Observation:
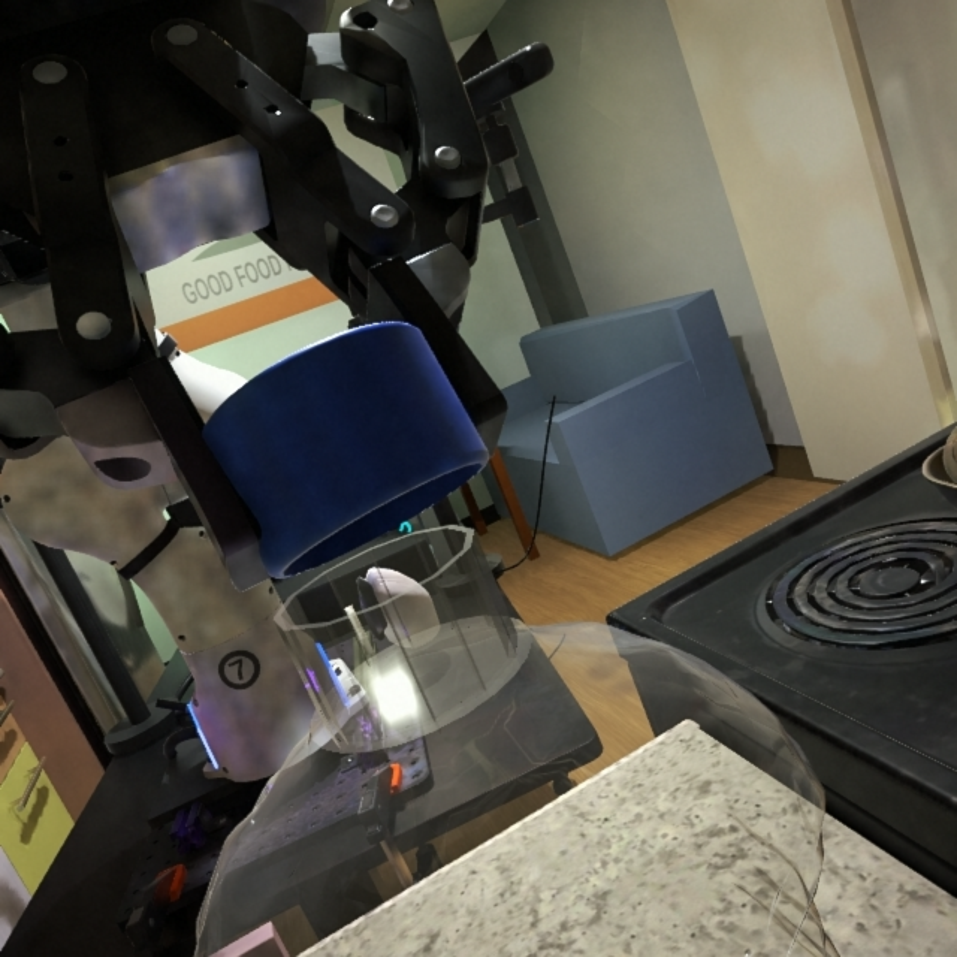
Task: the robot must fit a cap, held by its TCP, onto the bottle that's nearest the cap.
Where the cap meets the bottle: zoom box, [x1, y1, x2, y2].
[200, 280, 620, 700]
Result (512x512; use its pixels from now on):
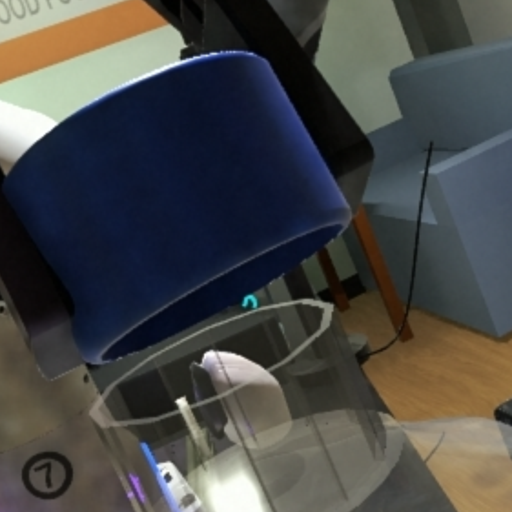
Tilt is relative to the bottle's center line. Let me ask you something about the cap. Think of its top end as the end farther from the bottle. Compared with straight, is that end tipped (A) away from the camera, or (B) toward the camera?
A
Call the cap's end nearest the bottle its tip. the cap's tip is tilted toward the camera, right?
yes
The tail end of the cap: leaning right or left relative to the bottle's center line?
left
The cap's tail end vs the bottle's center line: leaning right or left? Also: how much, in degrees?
left, 5°
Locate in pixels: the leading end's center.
(225, 293)
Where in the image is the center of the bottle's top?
(213, 357)
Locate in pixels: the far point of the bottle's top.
(202, 329)
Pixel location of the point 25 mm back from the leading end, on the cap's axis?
(140, 140)
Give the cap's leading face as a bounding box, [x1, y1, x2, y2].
[87, 216, 356, 368]
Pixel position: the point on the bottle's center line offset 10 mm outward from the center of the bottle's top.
(184, 292)
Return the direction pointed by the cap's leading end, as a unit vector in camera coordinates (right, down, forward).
[0.49, 0.86, -0.10]
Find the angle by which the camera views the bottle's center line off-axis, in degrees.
75°
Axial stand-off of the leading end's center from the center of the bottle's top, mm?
7.2 mm
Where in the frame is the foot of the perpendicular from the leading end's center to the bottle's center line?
(192, 311)
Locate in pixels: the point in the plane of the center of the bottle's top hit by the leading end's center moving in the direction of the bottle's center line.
(245, 339)
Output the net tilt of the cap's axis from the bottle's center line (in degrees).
19°
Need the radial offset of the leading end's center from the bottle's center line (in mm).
5.5 mm
